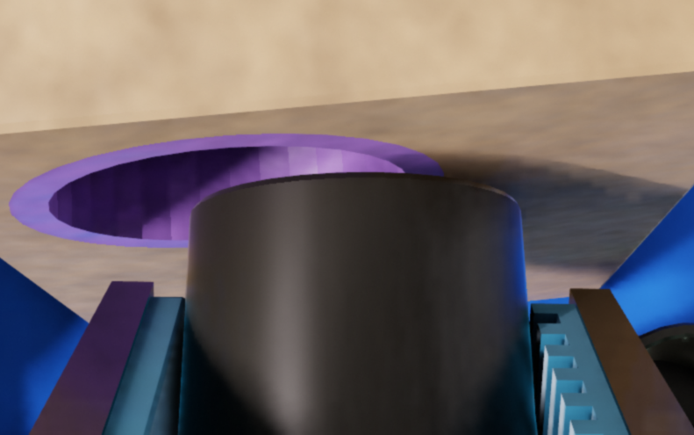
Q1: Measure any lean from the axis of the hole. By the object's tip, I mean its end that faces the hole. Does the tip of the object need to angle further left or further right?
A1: Further left
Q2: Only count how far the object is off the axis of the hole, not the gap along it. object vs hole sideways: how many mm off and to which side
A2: 10.8 mm, right
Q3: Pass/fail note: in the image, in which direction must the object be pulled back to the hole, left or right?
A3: Left
